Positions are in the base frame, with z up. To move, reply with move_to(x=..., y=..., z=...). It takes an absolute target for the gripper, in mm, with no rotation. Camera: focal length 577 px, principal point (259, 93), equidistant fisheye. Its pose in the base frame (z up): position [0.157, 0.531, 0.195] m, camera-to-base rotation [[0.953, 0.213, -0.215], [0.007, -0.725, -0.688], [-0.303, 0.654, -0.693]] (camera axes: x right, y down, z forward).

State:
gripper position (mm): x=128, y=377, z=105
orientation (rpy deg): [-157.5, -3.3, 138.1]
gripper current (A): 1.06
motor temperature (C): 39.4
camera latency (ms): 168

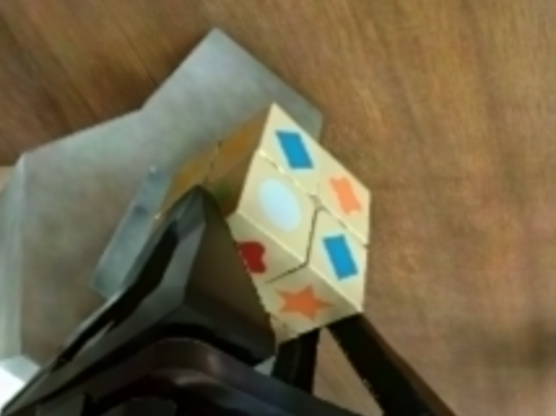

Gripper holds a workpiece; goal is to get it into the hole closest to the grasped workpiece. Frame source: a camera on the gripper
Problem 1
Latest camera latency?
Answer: 168 ms
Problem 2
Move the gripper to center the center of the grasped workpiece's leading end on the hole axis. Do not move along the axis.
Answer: move_to(x=124, y=380, z=107)
